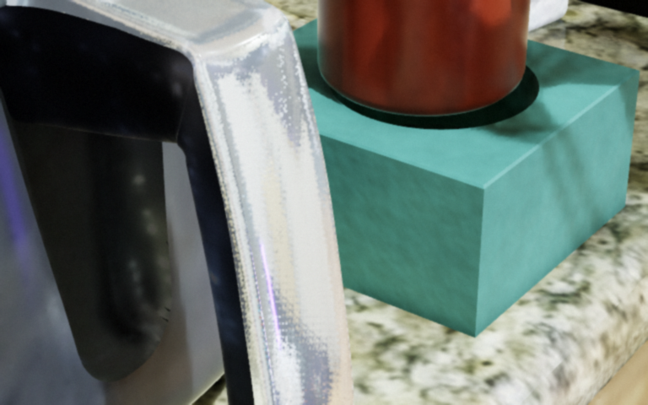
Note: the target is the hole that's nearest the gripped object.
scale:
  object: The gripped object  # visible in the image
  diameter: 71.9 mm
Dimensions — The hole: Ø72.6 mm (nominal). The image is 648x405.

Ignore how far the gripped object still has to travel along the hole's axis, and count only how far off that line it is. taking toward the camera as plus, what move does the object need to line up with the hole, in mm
+4.0 mm

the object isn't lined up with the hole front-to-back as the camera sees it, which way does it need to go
forward, toward the camera

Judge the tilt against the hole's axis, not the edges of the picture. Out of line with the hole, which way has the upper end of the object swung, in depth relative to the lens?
Toward the lens

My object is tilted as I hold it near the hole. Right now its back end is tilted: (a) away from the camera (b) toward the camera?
b

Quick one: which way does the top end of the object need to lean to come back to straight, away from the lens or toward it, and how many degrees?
Away from the lens, 2°

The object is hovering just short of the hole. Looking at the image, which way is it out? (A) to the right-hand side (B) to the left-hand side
B

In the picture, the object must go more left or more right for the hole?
More right
